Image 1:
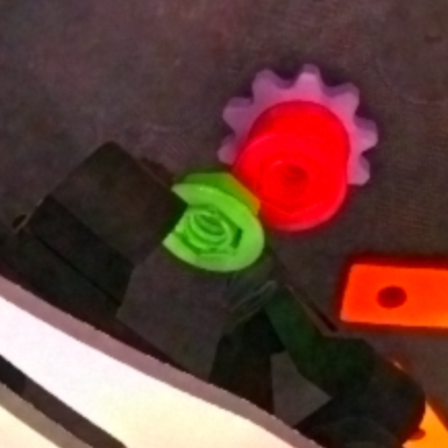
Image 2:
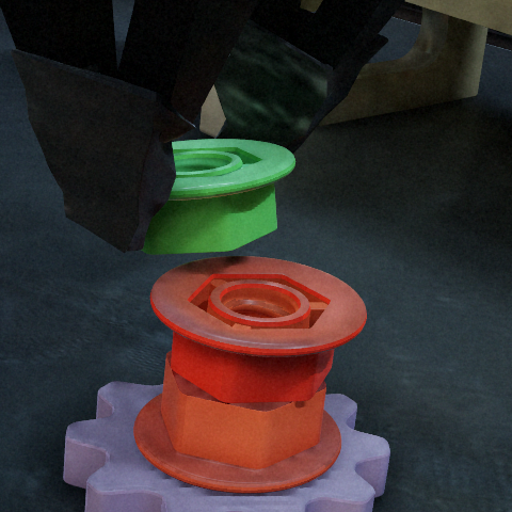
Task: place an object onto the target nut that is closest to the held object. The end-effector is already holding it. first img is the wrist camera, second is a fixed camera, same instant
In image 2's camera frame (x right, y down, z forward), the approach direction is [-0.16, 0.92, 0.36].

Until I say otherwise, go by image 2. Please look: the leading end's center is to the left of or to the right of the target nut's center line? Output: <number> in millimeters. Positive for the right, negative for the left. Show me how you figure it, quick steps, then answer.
Leading end at (200, 232), target nut at (260, 296)
Gap along the axis ≈ 2.5 mm
Pushed straight on, it lands at (198, 245)
Its miss has a component of 66.8 px to the left
Scale that way ≈ 6.04 px/mm
Offset = 66.8 / 6.04 = 11.1 mm
Final answer: -11.1
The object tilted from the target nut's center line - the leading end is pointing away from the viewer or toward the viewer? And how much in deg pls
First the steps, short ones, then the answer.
If it were straight, the object would be seen about 68° from end-on
It's seen about 73° from end-on
Its rear end leans 73 - 68 = 5° away from the viewer, so its leading end points toward the viewer
Final answer: 5° toward
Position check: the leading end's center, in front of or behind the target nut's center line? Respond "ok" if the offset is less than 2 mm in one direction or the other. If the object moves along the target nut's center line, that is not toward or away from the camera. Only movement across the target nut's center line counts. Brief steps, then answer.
Image 2: leading end at (200, 232), target nut at (260, 296)
Image 1: leading end at (218, 203), target nut at (288, 183)
Let g be the gap along the axis, d the offset away from image 2's camera, and s the offset to the right in image 2
s ≈ -11.1 mm
In image 2 it looks 10.0 mm out along the axis: 0.91 g + 0.42 d + 0.01 s = 10.0
In image 1 it looks -19.1 mm across the axis (right is positive): -1.0 d + 0.04 s = -19.1
Solving: g = 2.5 mm, d = 18.7 mm
Final answer: behind
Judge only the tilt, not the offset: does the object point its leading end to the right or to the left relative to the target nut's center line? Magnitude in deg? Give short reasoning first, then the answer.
Leading end at (200, 232)
10 mm back along its center line: (194, 176)
If it were straight, that would be at (205, 178)
The difference has a component of 10.7 px to the left
At about 5.97 px/mm, that's 10.7 / 5.97 = 1.8 mm
Its rear end leans asin(1.8 / 10) = 10° that way, so its leading end points to the right
Final answer: 10° right
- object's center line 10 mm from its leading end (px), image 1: (207, 225)
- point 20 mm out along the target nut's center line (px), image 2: (273, 181)
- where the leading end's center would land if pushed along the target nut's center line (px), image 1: (220, 199)
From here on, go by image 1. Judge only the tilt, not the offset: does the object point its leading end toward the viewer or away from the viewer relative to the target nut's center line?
toward
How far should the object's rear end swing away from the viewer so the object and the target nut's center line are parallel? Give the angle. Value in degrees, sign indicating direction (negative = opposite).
-11
